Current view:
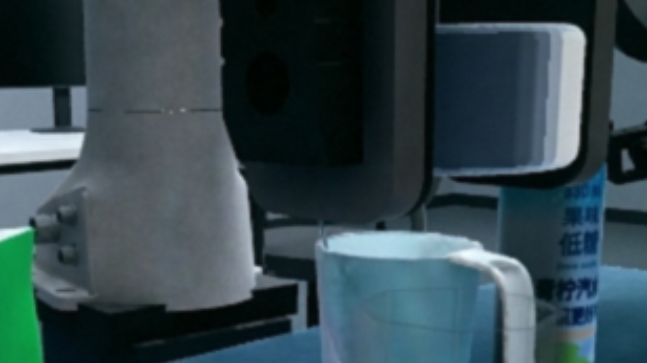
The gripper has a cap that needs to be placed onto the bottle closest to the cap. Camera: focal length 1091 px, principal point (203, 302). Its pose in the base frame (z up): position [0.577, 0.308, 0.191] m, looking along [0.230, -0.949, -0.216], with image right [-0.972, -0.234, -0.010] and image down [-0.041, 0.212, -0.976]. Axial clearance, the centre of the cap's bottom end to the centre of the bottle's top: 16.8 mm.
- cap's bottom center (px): (444, 163)
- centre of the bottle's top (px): (457, 307)
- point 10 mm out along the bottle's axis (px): (460, 225)
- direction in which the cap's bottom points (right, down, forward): [0.01, 0.98, 0.22]
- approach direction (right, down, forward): [0.01, 0.98, 0.22]
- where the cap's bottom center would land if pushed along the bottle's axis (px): (439, 298)
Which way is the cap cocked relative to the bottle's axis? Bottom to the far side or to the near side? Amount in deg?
0°
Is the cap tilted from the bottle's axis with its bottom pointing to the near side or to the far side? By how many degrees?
0°
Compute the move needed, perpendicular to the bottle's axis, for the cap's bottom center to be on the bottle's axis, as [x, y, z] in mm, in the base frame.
[-2.2, 4.7, 0.0]
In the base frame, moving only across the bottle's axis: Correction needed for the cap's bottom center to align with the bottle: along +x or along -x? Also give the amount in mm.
-x, 2 mm
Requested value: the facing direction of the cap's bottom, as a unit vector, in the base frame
[0.00, -0.01, -1.00]
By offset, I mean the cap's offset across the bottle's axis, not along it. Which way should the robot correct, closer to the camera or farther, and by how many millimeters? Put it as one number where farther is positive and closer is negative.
-5 mm
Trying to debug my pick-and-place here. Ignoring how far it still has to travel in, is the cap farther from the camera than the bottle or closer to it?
Farther
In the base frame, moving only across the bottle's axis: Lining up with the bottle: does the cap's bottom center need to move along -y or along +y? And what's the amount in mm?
+y, 5 mm
